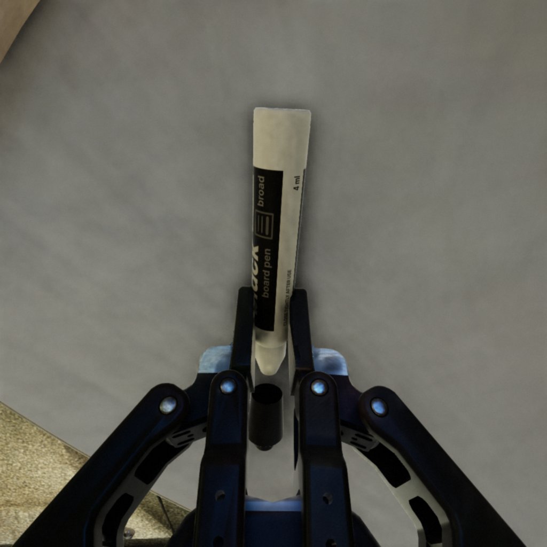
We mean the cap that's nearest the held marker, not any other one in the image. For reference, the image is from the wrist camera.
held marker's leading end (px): (268, 369)
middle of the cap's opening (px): (266, 394)
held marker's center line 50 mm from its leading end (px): (273, 274)
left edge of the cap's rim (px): (251, 393)
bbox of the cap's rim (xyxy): [251, 384, 281, 404]
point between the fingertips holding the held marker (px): (271, 300)
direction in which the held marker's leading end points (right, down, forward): [-0.05, 0.89, 0.46]
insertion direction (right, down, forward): [-0.05, 0.94, 0.34]
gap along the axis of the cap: 10.8 mm
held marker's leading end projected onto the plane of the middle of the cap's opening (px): (267, 388)
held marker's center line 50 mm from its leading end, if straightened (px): (274, 268)
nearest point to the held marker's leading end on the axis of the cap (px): (267, 374)
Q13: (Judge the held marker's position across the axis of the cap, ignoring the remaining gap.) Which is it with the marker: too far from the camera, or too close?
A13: Too far from the camera, 4.2 mm.
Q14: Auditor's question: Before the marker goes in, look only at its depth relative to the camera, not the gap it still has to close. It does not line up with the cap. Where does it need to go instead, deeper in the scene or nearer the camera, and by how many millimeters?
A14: Nearer the camera, 4.2 mm
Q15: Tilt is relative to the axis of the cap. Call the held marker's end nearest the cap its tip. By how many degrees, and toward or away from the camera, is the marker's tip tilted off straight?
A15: 7 degrees, away from the camera.
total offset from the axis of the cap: 4.2 mm
